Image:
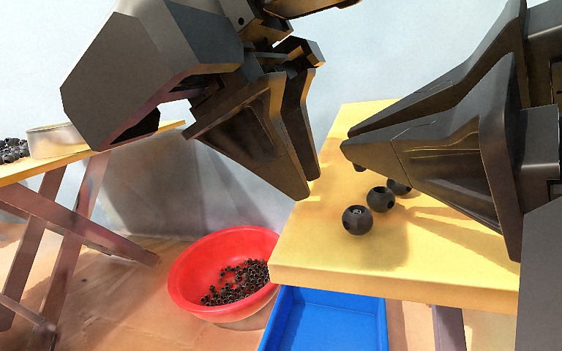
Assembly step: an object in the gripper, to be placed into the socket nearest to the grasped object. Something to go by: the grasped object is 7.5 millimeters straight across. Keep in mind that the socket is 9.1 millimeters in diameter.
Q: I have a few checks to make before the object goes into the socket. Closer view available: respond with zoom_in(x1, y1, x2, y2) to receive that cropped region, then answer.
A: zoom_in(320, 130, 420, 230)
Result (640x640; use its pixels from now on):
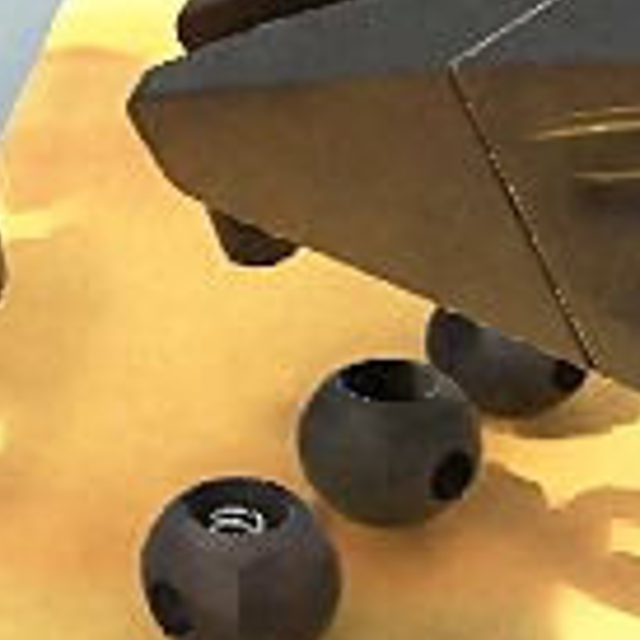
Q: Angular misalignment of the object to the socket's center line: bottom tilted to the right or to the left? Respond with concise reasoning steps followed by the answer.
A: Bottom at (266, 239)
10 mm back along its center line: (234, 157)
If it were straight, that would be at (264, 132)
The difference has a component of 30.5 px to the left
At about 12.19 px/mm, that's 30.5 / 12.19 = 2.5 mm
Its rear end leans asin(2.5 / 10) = 14° that way, so its bottom points to the right
Answer: right
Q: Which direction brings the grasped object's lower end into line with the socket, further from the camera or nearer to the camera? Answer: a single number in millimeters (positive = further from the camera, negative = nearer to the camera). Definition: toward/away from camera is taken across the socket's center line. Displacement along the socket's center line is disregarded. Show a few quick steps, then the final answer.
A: Bottom at (266, 239), socket at (238, 505)
Gap along the axis ≈ 22.5 mm
Pushed straight in, it lands at (269, 461)
Its miss has a component of 44.8 px further from the camera
Scale that way ≈ 5.49 px/mm
Offset = 44.8 / 5.49 = 8.2 mm
Answer: -8.2
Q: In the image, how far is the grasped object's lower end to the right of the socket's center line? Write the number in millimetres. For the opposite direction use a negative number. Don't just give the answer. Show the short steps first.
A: Bottom at (266, 239), socket at (238, 505)
Gap along the axis ≈ 22.5 mm
Pushed straight in, it lands at (269, 461)
Its miss has a component of 31.6 px to the right
Scale that way ≈ 11.36 px/mm
Offset = 31.6 / 11.36 = 2.8 mm
Answer: 2.8
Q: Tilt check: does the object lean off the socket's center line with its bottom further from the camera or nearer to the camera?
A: further
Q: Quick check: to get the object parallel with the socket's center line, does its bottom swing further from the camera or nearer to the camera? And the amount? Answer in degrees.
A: 21° nearer
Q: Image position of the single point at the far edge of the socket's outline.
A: (238, 479)
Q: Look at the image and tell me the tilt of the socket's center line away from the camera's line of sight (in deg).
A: 59
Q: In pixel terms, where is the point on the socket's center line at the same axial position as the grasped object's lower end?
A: (233, 276)
